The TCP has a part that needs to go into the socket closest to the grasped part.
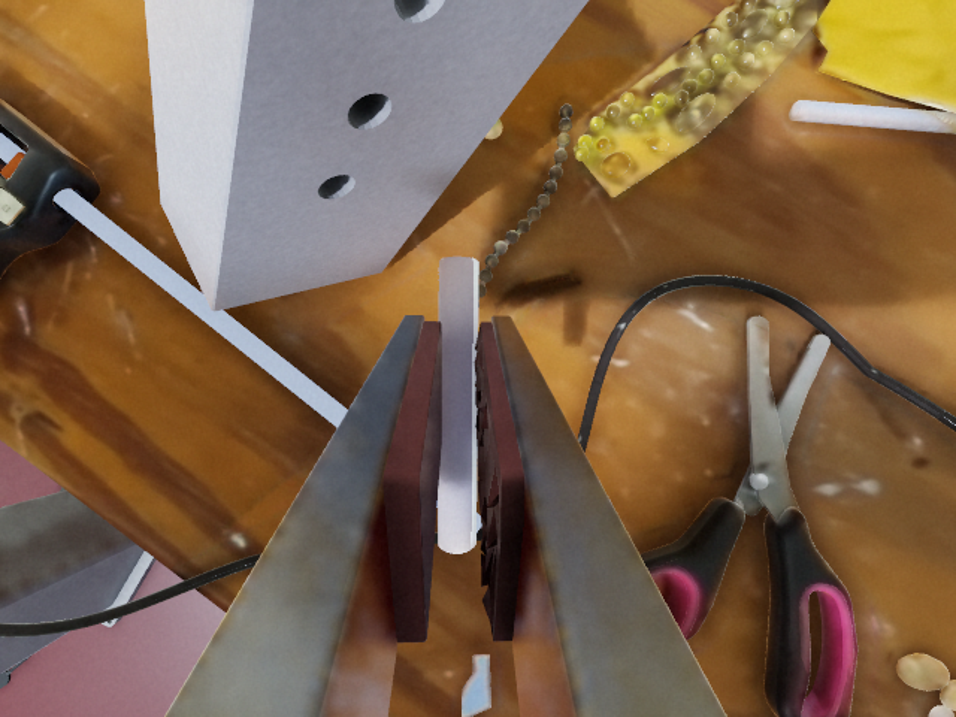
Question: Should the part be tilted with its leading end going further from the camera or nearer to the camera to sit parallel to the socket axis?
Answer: further
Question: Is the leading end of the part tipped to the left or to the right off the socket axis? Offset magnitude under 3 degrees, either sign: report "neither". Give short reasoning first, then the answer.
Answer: Leading end at (458, 259)
50 mm back along its center line: (457, 527)
If it were straight, that would be at (585, 509)
The difference has a component of 125.9 px to the left
At about 5.45 px/mm, that's 125.9 / 5.45 = 23.1 mm
Its tail end leans asin(23.1 / 50) = 28° that way, so its leading end points to the right
So: right
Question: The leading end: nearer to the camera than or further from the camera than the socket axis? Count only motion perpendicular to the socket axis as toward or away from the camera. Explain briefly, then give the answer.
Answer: Leading end at (458, 259), socket at (369, 112)
Gap along the axis ≈ 35.1 mm
Pushed straight in, it lands at (373, 93)
Its miss has a component of 14.6 px nearer to the camera
Scale that way ≈ 3.66 px/mm
Offset = 14.6 / 3.66 = 4.0 mm
So: nearer
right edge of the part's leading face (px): (478, 259)
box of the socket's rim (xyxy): [347, 93, 391, 129]
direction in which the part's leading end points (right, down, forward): [0.01, -1.00, -0.06]
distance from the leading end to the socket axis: 4.6 mm
